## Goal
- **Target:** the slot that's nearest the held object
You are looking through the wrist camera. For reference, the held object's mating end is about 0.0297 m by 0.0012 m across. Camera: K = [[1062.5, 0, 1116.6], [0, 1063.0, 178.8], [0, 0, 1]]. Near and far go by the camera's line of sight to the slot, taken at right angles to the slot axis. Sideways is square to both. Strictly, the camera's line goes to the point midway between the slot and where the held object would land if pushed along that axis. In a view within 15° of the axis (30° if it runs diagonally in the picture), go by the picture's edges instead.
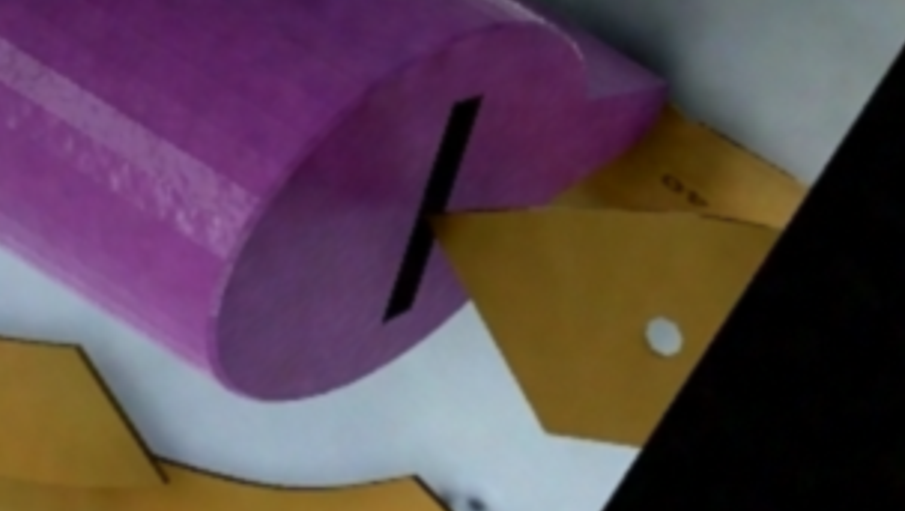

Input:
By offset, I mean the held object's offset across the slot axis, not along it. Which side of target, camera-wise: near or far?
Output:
Near.
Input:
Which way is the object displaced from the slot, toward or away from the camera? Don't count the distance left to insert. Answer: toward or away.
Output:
toward
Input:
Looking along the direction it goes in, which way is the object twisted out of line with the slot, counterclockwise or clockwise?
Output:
It's twisted 8° clockwise out of line.
